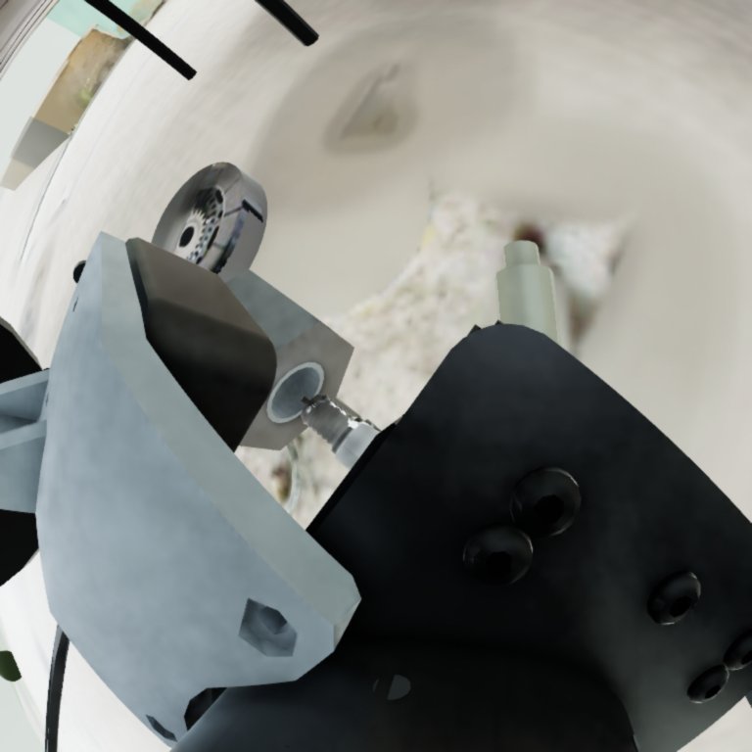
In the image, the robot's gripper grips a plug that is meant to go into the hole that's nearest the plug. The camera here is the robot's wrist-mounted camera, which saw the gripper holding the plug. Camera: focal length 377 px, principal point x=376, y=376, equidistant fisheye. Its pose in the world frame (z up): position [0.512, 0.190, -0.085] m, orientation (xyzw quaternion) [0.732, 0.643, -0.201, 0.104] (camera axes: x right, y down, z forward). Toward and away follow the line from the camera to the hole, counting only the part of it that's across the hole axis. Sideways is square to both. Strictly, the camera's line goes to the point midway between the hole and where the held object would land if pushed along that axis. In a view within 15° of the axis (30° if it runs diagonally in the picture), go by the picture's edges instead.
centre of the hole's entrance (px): x=296, y=393
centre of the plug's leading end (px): x=301, y=397
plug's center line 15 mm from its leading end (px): x=332, y=423
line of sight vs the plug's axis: 73 degrees
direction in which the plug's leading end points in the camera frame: [-0.78, -0.60, 0.18]
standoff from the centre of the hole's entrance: 0 mm
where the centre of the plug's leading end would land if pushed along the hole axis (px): x=301, y=397
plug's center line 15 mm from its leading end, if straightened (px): x=329, y=422

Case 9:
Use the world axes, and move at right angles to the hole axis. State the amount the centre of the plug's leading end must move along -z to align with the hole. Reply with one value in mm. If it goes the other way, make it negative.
-4

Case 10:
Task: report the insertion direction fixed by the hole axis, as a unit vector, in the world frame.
[-0.67, -0.74, 0.00]

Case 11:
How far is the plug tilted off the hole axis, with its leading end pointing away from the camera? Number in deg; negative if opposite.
-14

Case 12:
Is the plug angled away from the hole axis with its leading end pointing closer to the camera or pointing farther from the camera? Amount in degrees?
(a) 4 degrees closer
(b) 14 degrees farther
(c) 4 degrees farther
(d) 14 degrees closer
d

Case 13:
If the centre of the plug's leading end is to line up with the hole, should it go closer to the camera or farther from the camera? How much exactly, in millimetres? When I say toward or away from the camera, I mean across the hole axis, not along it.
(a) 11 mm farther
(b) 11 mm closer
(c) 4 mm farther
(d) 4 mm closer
d

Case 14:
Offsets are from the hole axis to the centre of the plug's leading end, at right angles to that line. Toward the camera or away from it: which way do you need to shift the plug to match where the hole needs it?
Toward
